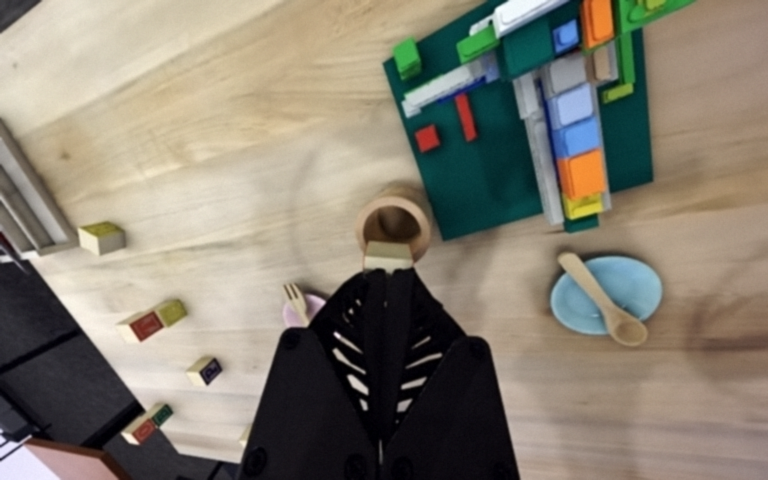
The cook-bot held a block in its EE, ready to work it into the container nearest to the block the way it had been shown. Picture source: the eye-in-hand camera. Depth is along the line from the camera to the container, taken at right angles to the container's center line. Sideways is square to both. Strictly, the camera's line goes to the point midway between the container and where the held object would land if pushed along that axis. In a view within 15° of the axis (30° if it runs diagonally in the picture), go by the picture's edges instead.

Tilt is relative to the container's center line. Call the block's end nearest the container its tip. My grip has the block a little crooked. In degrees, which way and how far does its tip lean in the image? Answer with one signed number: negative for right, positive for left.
9°
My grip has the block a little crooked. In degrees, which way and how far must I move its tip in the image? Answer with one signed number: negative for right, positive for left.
-9°
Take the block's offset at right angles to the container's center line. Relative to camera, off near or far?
Far
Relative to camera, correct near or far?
Near
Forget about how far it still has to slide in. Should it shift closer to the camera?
Yes
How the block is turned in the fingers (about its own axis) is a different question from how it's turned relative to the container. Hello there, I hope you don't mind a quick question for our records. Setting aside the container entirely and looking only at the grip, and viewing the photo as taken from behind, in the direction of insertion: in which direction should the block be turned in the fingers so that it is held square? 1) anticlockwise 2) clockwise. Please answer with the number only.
1
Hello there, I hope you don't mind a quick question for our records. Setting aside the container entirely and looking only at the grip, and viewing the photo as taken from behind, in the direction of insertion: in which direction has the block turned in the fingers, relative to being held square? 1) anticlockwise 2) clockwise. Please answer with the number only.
2
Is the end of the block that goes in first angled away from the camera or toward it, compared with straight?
away
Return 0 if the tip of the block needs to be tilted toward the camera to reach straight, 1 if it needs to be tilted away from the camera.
0
